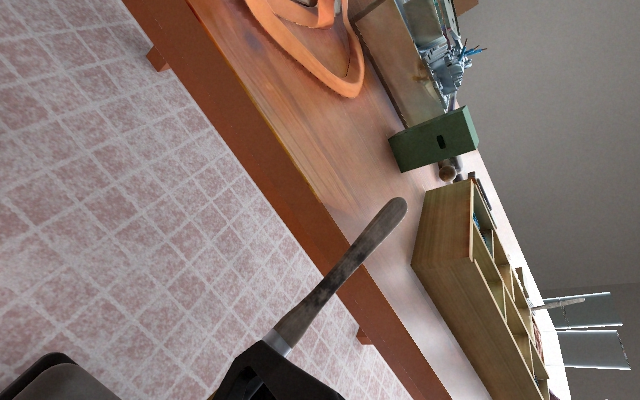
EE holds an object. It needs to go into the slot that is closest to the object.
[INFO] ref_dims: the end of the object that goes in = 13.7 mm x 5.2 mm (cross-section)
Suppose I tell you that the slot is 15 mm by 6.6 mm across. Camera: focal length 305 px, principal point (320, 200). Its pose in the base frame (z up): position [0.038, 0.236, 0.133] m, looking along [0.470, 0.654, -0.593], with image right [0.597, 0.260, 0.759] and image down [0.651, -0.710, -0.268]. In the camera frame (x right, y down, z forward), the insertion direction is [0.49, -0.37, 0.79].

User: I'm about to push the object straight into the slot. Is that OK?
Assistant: No. Tilt the object's back end 14 degrees right and 20 degrees up in the image, pivoting on its leading end. Turn it 5 degrees clockwise, as seen from its back end. Move the object 7 mm left and 4 mm down in the image. Then guide it straight in.
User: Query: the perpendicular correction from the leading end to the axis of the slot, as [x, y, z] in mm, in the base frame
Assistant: [0.1, 0.0, -7.6]
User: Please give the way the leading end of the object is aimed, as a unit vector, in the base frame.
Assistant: [0.22, 0.90, 0.38]
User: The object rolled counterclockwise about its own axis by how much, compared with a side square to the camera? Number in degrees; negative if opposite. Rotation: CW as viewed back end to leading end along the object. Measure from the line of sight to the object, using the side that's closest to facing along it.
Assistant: -28
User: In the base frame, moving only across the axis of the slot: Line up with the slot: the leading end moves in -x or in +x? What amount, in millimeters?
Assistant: 0 mm
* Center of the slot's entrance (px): (441, 142)
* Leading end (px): (403, 201)
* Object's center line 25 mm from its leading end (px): (380, 227)
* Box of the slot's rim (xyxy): [436, 135, 445, 149]
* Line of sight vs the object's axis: 52 degrees
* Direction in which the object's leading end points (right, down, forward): [0.66, -0.60, 0.46]
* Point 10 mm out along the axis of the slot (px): (439, 144)
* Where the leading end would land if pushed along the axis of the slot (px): (448, 139)
